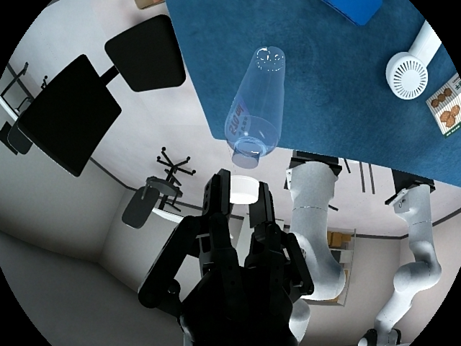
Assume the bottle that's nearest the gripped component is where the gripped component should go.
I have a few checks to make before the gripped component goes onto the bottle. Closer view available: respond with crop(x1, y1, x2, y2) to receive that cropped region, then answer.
crop(190, 120, 300, 230)
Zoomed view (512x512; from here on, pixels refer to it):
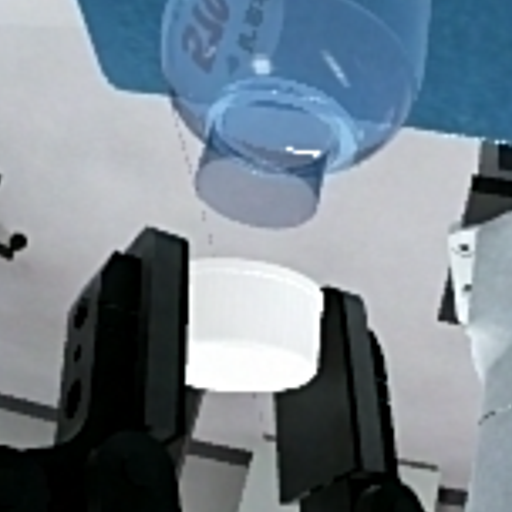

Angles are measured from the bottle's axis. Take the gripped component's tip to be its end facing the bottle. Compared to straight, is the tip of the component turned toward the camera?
Yes

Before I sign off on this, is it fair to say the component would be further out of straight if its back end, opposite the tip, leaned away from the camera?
Yes
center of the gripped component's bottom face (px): (235, 293)
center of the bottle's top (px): (279, 141)
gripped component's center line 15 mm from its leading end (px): (229, 371)
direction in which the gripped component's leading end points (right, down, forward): [0.10, -0.91, 0.41]
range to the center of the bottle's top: 16.5 cm

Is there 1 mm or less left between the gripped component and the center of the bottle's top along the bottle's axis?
no
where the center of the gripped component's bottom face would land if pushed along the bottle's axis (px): (276, 142)
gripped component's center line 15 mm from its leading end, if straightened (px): (215, 367)
